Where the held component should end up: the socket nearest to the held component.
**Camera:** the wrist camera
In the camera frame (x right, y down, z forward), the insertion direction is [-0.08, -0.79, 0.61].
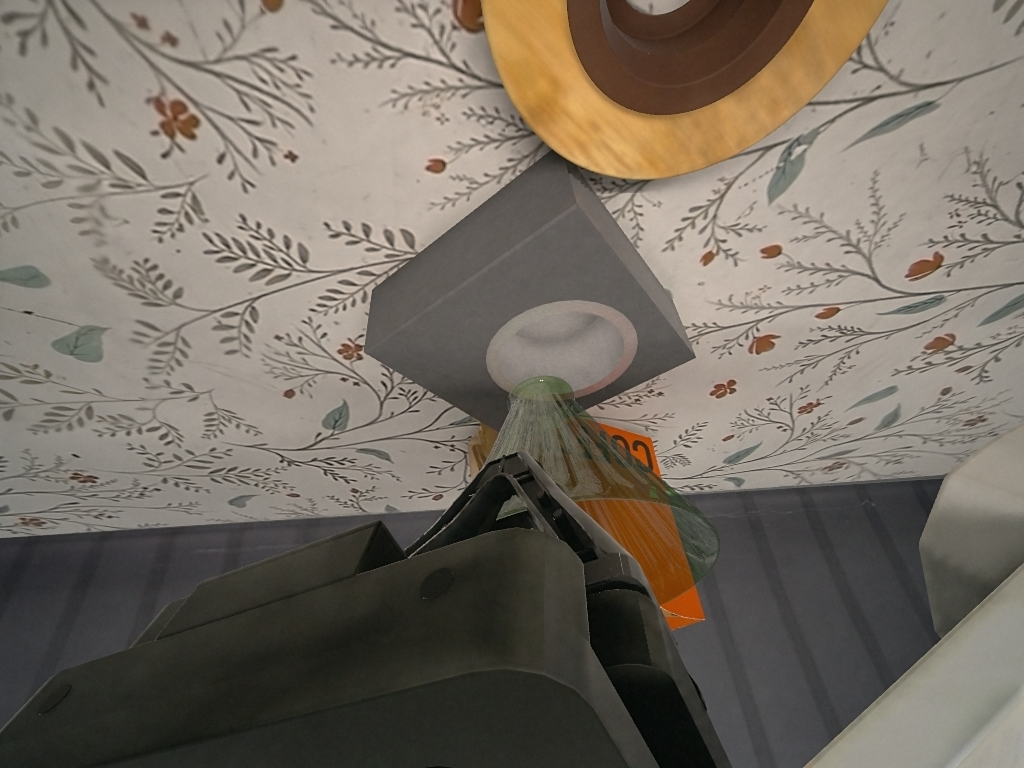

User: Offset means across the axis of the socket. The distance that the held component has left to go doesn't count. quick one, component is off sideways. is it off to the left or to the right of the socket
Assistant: to the left

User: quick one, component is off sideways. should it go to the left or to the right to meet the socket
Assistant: to the right

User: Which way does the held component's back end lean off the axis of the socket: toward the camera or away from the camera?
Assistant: toward

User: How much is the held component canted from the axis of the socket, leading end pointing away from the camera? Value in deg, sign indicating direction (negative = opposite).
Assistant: +7.6

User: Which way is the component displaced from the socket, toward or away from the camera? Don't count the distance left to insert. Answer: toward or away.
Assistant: away

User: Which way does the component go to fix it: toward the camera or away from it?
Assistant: Toward the camera, 22.3 mm.

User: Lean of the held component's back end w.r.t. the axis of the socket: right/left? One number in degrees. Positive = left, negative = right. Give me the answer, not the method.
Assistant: -1.5
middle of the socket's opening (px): (561, 356)
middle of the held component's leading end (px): (540, 398)
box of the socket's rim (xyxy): [499, 311, 623, 394]
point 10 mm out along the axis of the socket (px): (565, 375)
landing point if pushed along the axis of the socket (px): (539, 392)
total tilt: 7.7 degrees
